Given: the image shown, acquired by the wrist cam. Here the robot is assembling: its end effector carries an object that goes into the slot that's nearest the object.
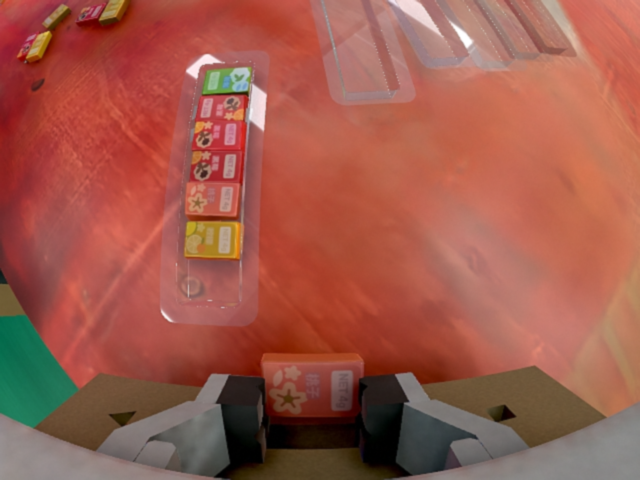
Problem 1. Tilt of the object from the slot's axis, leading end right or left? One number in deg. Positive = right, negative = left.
0
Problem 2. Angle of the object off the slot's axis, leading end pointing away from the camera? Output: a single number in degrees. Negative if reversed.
-5
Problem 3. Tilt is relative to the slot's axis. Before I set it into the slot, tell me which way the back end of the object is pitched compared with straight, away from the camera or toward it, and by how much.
Away from the camera by 5°
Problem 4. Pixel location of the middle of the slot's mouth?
(311, 436)
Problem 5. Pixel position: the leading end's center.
(312, 415)
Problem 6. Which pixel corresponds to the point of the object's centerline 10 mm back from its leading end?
(311, 383)
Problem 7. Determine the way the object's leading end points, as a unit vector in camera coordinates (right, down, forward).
[0.00, 1.00, 0.00]
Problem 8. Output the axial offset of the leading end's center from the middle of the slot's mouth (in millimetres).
8
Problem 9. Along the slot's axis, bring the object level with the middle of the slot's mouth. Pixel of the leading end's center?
(312, 436)
